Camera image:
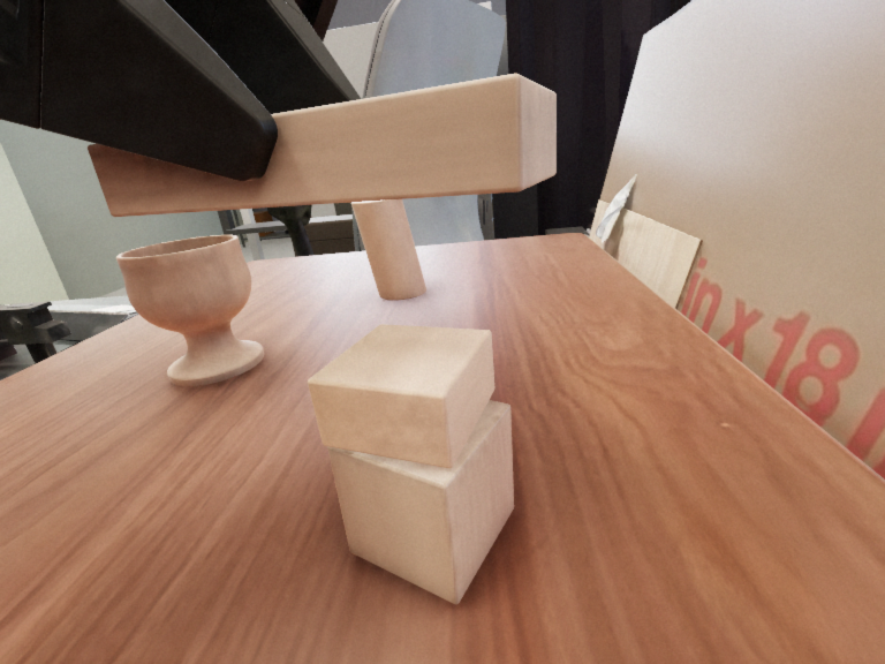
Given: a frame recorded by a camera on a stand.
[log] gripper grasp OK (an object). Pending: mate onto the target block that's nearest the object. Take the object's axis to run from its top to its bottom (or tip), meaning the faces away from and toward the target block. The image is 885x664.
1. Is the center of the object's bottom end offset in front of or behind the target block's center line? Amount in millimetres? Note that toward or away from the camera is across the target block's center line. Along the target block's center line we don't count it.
14 mm behind

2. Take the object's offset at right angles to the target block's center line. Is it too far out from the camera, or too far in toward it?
Too far out from the camera, 14 mm.

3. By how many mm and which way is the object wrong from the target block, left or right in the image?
11 mm left

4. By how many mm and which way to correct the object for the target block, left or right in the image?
11 mm right

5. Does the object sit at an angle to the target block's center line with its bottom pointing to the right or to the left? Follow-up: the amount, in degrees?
0°

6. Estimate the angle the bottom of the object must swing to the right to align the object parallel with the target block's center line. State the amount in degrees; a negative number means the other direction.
0
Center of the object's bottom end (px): [321, 197]
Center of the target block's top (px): [405, 352]
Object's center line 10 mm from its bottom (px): [311, 144]
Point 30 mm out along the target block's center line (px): [382, 199]
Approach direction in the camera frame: [0.10, 0.92, 0.37]
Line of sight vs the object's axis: 87°
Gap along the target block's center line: 31 mm
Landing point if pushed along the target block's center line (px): [348, 336]
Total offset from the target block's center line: 18 mm
